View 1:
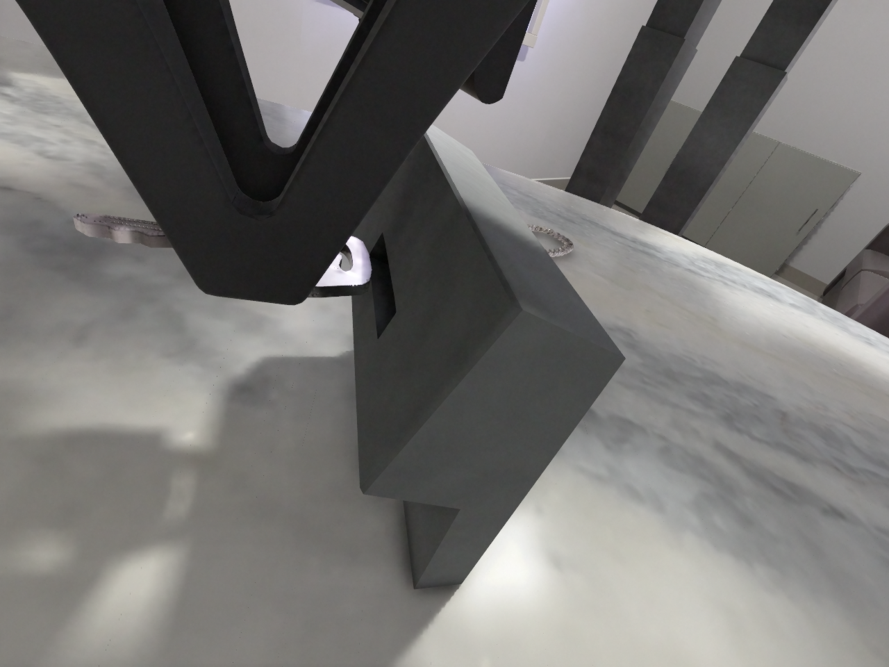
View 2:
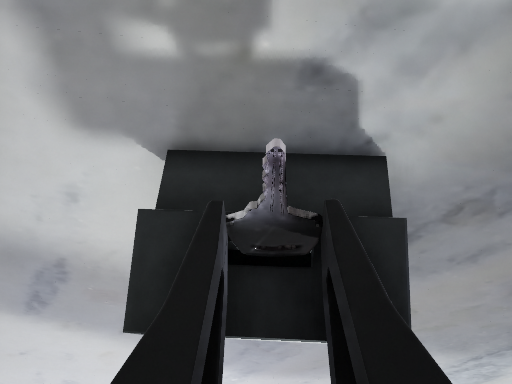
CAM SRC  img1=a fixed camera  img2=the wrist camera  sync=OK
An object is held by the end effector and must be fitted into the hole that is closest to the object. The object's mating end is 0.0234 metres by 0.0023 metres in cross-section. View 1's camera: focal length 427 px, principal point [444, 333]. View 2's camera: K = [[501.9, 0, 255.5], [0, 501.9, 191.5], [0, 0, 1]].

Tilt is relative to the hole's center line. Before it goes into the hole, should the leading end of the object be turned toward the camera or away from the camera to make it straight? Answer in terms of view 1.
away
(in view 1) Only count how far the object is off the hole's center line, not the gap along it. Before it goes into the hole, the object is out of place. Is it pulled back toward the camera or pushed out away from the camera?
Pushed out
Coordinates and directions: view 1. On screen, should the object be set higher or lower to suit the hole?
lower
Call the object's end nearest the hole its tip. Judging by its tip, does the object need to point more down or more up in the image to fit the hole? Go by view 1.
down
